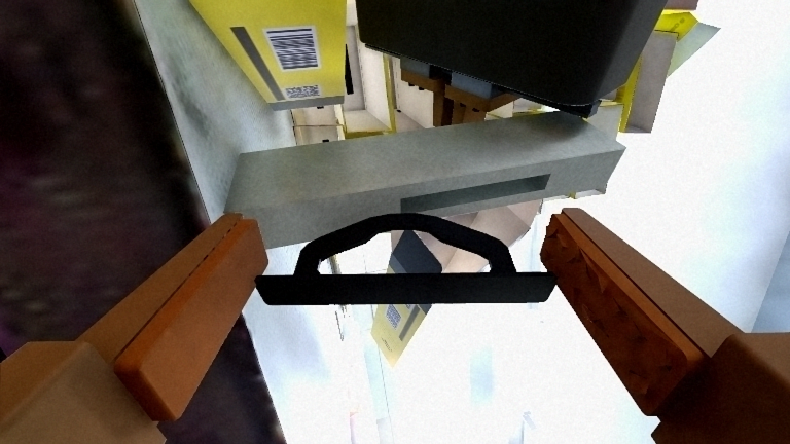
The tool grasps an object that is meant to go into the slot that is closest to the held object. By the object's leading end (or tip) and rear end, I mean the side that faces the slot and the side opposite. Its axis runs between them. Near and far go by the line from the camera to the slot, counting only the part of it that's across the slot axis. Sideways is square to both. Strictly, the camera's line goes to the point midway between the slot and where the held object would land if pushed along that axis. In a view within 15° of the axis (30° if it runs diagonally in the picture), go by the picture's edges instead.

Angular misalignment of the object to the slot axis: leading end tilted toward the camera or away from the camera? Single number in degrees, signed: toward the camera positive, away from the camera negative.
-7
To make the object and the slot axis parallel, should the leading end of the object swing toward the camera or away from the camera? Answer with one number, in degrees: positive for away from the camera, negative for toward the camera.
-7
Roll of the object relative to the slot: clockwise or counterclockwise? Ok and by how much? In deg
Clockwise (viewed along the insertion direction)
0°
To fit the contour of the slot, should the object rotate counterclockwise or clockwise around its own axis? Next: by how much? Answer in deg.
0°
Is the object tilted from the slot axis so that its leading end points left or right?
Right
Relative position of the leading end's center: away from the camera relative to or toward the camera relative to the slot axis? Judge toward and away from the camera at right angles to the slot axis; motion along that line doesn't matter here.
Toward
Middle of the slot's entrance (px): x=477, y=193
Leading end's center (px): x=402, y=215
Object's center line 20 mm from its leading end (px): x=404, y=274
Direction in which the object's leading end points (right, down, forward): [0.00, -0.68, 0.73]
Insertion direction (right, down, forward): [-0.23, -0.67, 0.71]
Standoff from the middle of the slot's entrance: 16.4 mm
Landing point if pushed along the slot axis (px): x=389, y=180
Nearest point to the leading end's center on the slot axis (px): x=499, y=225
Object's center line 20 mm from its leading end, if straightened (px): x=425, y=272
